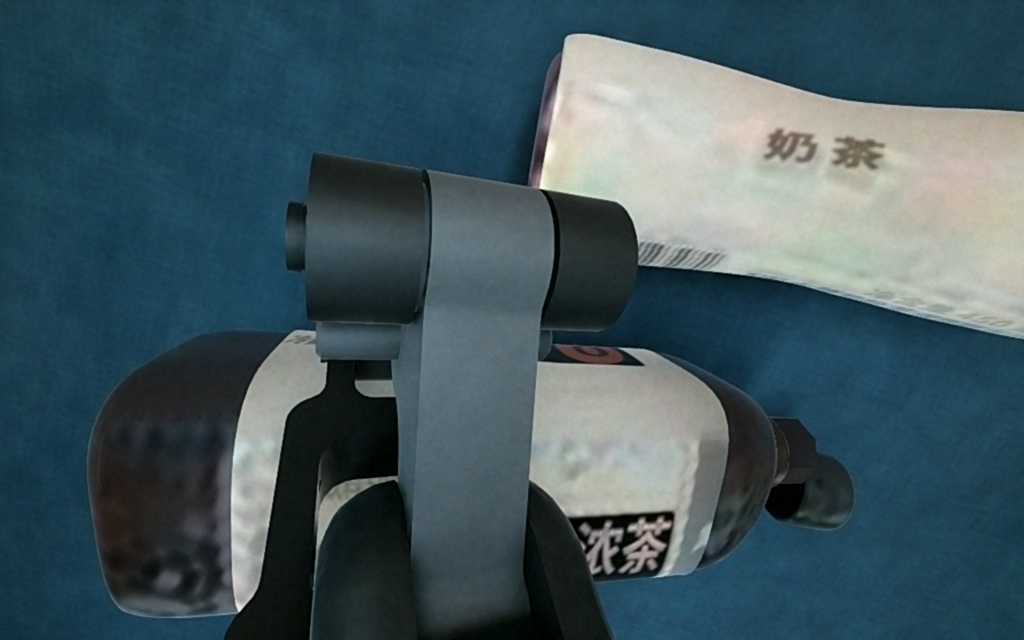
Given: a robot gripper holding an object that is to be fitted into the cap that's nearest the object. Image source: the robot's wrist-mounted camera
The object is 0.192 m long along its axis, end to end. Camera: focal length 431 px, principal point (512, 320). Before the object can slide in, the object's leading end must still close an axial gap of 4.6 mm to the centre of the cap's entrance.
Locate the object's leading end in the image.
(788, 448)
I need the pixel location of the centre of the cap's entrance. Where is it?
(780, 481)
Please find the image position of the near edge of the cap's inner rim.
(804, 488)
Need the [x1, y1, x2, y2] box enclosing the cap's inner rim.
[760, 447, 804, 516]
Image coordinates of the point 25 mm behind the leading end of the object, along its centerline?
(728, 449)
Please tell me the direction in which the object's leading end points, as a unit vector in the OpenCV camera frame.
[0.97, 0.06, 0.24]
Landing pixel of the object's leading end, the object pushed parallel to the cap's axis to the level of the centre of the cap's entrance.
(801, 451)
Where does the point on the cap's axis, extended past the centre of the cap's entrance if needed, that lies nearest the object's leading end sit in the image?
(768, 479)
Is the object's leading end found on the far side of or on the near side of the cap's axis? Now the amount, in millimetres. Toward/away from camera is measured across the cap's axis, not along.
10 mm to the near side
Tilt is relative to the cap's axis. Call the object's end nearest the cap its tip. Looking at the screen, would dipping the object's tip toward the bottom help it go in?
Yes
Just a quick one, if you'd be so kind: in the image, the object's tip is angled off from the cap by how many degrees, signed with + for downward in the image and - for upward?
-11°
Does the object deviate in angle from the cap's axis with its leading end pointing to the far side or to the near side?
far side
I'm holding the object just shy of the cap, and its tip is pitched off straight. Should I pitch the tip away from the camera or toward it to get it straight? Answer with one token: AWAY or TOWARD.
TOWARD
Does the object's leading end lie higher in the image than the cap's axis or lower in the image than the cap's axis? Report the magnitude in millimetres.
12 mm higher
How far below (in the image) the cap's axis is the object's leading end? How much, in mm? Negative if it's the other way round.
-12
